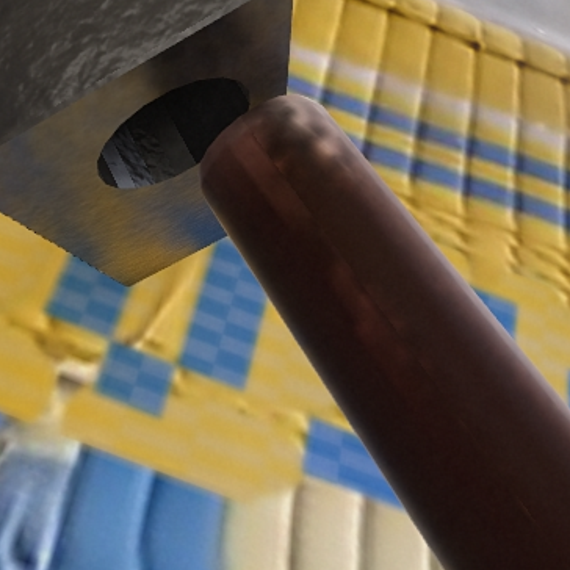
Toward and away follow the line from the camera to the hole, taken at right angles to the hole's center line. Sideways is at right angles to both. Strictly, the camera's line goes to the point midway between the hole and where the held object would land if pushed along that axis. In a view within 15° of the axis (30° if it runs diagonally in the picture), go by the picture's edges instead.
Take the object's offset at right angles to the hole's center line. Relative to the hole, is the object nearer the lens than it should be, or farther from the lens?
Farther
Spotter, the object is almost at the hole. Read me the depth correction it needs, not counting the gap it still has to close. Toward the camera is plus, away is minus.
+5.6 mm
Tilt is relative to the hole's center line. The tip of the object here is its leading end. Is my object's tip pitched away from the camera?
Yes.
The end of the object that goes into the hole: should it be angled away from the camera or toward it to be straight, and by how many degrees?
Toward the camera, 4°
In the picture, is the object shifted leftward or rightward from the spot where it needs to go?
It's shifted rightward.
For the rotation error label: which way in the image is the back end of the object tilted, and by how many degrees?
Right, 4°
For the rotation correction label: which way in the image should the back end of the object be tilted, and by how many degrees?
Left, 4°
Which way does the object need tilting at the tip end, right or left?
Right
